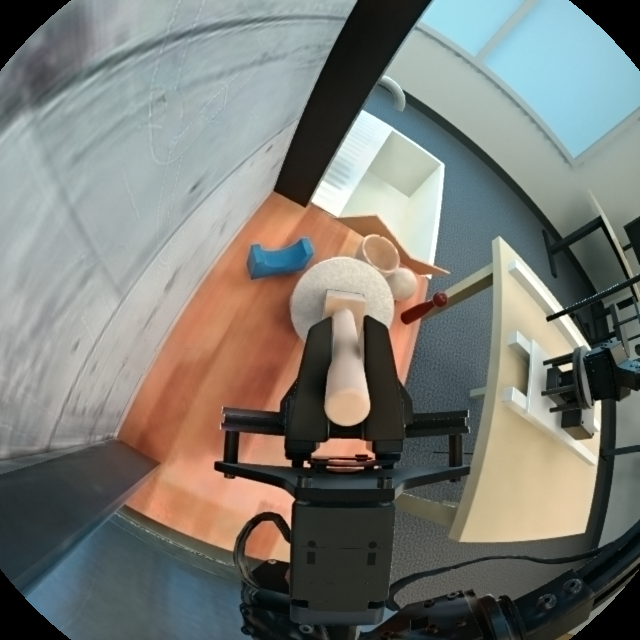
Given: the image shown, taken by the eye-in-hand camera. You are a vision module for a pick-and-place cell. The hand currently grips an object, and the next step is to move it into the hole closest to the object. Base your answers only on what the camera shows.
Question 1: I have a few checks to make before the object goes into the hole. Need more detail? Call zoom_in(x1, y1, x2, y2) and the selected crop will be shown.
zoom_in(290, 250, 390, 350)
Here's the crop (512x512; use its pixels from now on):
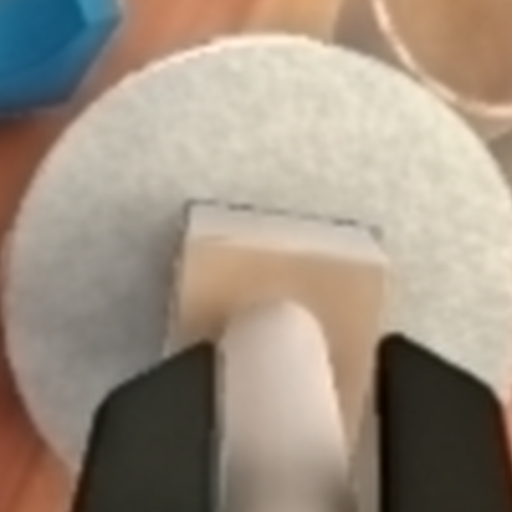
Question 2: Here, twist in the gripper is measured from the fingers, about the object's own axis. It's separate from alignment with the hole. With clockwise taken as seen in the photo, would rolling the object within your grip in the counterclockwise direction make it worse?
No
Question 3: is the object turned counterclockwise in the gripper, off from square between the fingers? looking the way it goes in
no
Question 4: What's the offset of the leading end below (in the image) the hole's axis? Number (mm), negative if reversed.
-2
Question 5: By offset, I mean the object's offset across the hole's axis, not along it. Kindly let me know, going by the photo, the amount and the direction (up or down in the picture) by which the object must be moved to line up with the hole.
Down, 2 mm
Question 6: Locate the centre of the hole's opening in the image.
(269, 309)
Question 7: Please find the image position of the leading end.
(266, 300)
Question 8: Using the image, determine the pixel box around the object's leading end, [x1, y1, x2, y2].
[167, 201, 367, 397]
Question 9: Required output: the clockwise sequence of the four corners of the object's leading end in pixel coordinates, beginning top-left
(191, 201), (367, 226), (339, 397), (167, 373)
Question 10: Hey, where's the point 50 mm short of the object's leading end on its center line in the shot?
(277, 382)
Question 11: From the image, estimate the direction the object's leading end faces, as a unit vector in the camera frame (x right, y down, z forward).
[0.05, -0.23, 0.97]
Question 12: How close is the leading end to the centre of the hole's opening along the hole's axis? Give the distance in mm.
Hard to tell when looking along the axis: probably 0 to 18 mm. A side view would settle it.
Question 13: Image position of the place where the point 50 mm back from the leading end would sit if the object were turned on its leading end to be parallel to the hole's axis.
(279, 387)
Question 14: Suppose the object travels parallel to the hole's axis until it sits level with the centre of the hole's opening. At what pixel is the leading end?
(266, 298)
